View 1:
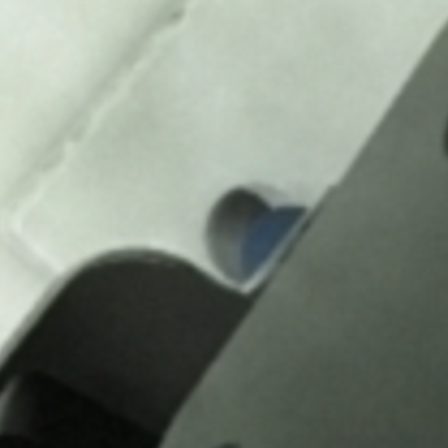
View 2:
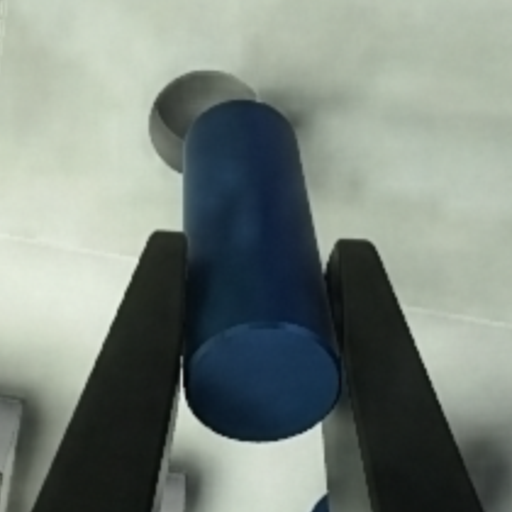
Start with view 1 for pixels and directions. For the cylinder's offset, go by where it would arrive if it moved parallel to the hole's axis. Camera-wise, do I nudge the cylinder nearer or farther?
nearer

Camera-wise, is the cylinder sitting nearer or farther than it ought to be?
farther

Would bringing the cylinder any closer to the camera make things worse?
No

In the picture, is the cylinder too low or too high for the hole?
It's too low in the picture.

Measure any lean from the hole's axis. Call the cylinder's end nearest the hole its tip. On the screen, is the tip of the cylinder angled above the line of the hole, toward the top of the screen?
Yes

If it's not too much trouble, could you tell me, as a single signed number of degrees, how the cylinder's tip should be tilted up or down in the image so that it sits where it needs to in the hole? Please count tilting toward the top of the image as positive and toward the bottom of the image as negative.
-7°
